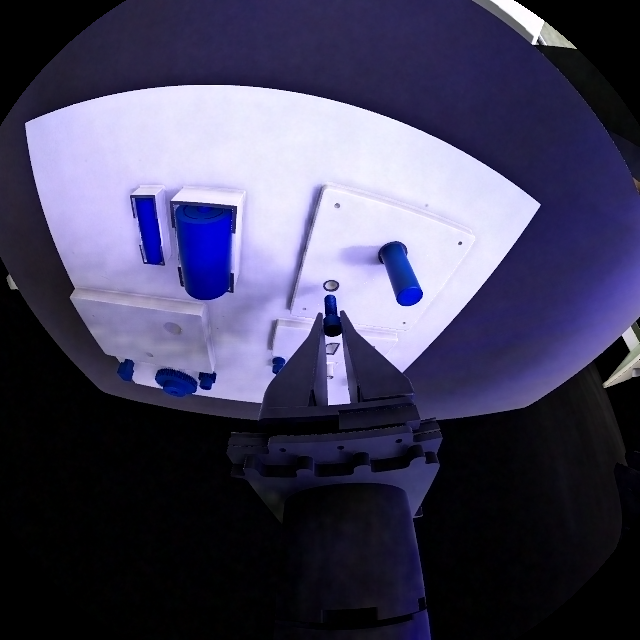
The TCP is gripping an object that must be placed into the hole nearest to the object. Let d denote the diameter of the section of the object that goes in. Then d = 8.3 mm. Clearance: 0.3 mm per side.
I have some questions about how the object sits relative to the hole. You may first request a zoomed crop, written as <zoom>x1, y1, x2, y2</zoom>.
<zoom>290, 250, 390, 350</zoom>
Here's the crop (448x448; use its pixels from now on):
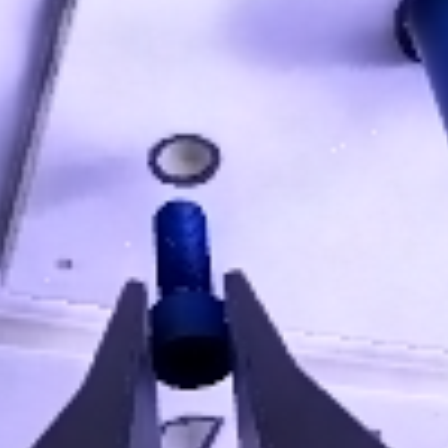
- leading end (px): (179, 217)
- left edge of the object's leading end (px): (152, 220)
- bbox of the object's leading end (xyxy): [153, 198, 205, 235]
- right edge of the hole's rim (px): (212, 158)
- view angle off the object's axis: 46 degrees
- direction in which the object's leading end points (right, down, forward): [-0.05, -0.77, 0.64]
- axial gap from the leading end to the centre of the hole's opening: 12 mm
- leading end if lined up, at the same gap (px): (190, 215)
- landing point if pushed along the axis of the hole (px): (174, 163)
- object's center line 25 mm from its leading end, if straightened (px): (190, 346)
